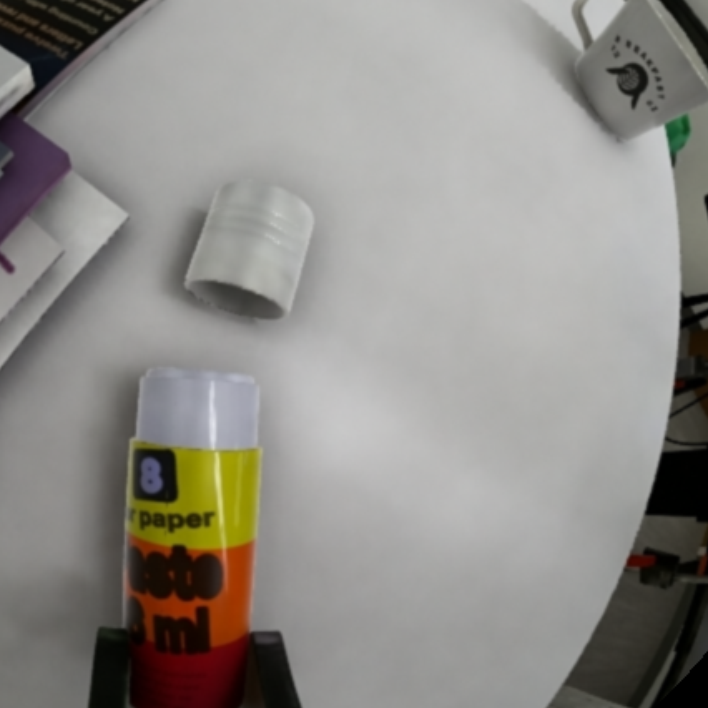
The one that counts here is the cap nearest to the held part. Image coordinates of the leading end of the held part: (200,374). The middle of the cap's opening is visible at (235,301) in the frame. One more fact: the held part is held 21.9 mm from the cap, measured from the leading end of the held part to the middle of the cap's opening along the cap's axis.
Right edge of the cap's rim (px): (284,316)
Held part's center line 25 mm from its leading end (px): (193,482)
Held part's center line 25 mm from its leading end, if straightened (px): (166,476)
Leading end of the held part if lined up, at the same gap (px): (210,380)
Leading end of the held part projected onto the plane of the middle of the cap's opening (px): (229,286)

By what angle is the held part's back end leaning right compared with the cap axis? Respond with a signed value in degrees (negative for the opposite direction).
14

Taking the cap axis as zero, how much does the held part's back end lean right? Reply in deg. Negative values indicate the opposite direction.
14

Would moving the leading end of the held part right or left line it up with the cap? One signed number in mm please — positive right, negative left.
3

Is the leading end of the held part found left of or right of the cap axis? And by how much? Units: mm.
3 mm left

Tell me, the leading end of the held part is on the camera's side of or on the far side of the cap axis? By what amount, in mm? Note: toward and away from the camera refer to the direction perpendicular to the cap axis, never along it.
11 mm to the camera's side
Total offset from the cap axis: 12 mm
